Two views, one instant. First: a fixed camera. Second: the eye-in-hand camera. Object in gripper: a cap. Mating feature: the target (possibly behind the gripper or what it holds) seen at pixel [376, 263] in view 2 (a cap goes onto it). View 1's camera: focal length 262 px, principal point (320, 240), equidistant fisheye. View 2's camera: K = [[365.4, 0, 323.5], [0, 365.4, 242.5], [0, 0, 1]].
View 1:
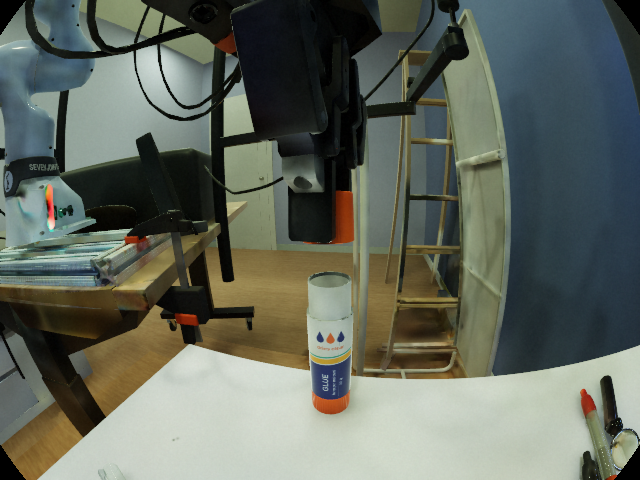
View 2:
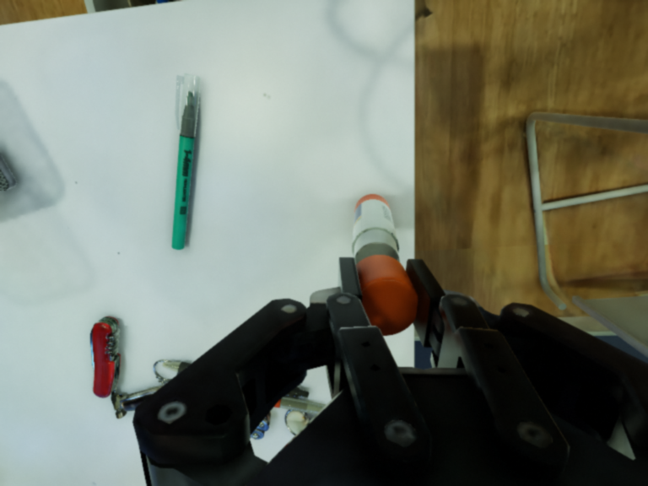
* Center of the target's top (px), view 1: (329, 278)
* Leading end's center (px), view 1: (328, 240)
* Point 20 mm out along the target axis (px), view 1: (328, 243)
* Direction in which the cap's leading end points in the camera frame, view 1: [0.03, 0.99, 0.12]
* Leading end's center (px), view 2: (377, 281)
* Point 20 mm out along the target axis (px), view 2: (378, 280)
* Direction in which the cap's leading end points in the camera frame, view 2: [0.00, -0.33, 0.94]
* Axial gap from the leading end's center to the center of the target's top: 22 mm
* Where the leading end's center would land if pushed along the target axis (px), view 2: (376, 262)
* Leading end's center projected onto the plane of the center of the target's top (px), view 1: (328, 279)
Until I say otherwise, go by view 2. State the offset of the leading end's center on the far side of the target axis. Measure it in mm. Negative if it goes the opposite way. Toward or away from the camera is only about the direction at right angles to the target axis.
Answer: 0
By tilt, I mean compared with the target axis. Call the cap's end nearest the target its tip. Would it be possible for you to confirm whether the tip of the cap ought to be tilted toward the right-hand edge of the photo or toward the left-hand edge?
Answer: It ought to be tilted toward the right-hand edge.
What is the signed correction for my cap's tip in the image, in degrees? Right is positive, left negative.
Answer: 6°
